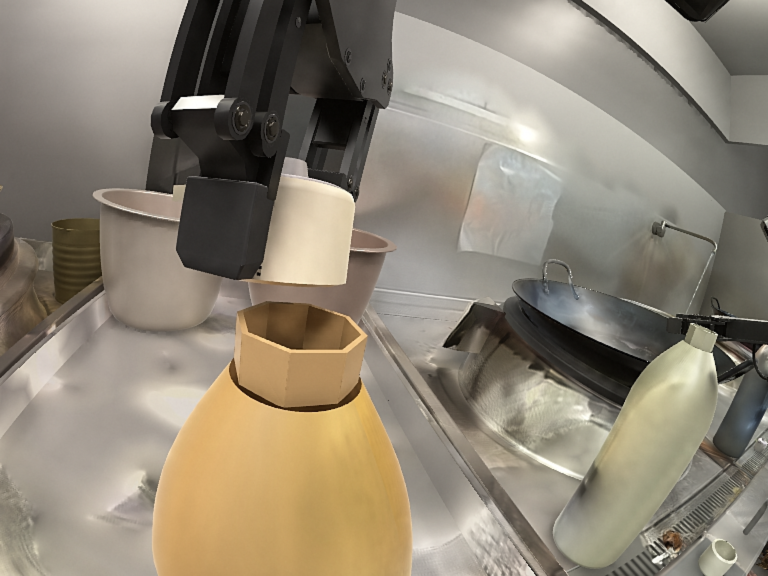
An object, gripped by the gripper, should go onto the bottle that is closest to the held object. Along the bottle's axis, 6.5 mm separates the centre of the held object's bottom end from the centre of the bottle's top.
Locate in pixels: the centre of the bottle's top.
(301, 323)
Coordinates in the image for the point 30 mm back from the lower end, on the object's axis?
(290, 164)
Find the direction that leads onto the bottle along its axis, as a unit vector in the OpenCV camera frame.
[-0.21, 0.95, 0.24]
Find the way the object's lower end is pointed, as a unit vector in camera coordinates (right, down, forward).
[-0.13, 0.99, 0.08]
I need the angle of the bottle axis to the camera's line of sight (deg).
68°
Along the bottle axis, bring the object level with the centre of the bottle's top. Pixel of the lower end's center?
(271, 302)
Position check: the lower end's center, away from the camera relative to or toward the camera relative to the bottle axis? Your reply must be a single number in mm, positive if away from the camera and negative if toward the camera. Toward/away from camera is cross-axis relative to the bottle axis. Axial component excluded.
12
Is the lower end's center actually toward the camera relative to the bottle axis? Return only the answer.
no
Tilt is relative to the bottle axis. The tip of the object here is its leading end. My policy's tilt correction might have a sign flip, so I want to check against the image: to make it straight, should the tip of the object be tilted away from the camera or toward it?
The tip should be tilted away from the camera.
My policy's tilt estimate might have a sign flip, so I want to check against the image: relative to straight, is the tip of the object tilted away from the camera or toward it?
The tip is tilted toward the camera.
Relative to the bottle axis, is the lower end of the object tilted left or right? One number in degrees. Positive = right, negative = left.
2
